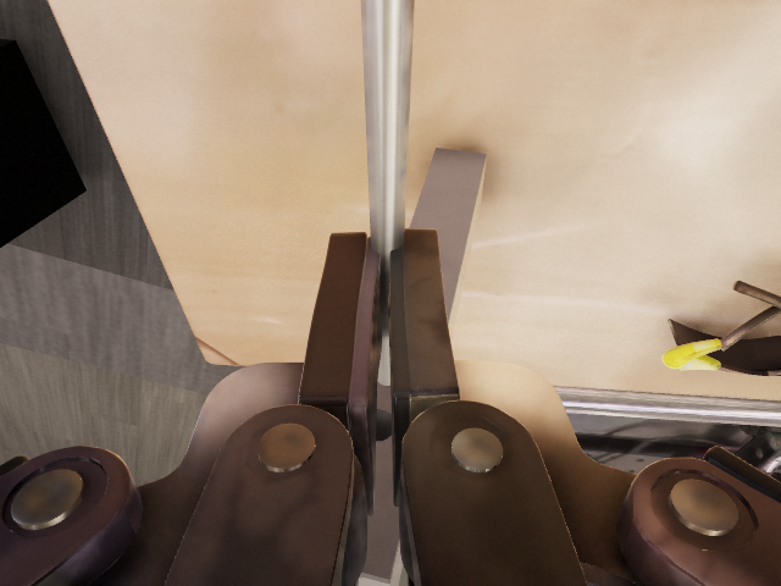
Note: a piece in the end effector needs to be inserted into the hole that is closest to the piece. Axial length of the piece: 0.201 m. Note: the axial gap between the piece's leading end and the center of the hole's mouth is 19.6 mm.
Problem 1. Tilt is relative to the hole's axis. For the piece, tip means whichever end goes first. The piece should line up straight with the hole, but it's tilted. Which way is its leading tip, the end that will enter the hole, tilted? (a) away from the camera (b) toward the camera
a
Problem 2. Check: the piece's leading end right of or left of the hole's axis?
right
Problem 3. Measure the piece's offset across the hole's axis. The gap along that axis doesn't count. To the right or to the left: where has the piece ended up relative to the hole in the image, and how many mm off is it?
To the right, 3 mm
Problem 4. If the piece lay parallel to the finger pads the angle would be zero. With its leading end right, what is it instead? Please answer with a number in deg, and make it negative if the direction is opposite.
1.5
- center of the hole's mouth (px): x=377, y=424
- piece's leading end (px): x=387, y=377
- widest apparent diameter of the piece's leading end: 22 px
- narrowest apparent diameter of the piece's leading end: 19 px
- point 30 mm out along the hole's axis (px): x=371, y=347
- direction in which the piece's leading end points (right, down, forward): [0.02, 0.61, 0.79]
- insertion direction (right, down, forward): [0.02, 0.66, 0.75]
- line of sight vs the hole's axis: 28.2°
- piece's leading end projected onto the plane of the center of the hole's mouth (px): x=389, y=424
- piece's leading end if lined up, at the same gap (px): x=373, y=377
